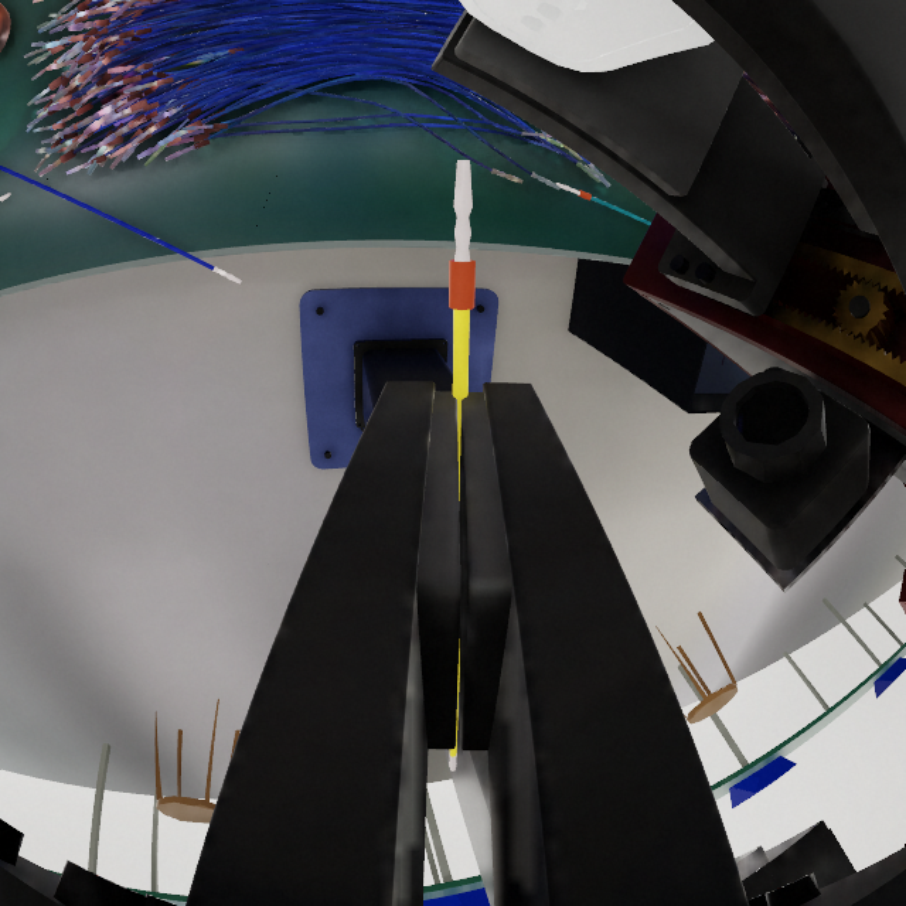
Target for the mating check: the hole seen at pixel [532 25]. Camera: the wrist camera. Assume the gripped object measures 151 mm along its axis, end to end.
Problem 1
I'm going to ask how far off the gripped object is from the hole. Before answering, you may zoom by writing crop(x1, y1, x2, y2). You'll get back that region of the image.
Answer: crop(180, 0, 680, 500)
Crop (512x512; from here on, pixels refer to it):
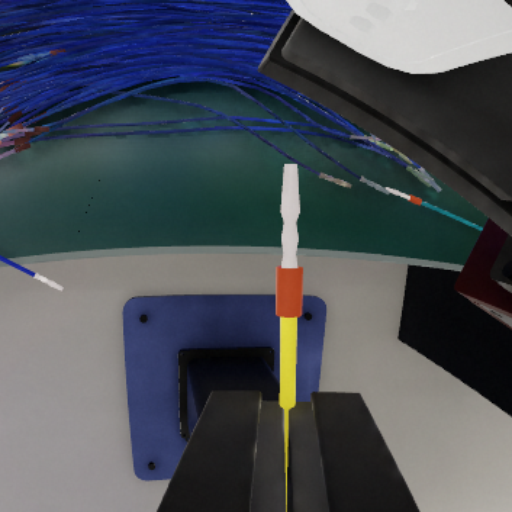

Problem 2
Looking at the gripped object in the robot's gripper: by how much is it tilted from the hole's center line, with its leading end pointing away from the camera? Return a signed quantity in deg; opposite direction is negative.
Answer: -5

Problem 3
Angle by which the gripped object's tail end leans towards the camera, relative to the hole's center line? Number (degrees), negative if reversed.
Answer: -5

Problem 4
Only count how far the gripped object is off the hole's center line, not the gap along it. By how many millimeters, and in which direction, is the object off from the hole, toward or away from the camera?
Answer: 6.9 mm away from the camera

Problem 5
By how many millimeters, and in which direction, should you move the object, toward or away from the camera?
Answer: 6.9 mm toward the camera
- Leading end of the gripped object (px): (290, 164)
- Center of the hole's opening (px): (361, 26)
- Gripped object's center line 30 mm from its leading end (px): (287, 410)
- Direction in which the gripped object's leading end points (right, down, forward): [0.01, -0.86, -0.51]
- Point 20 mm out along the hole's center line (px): (273, 183)
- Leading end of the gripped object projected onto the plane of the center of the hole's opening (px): (353, 52)
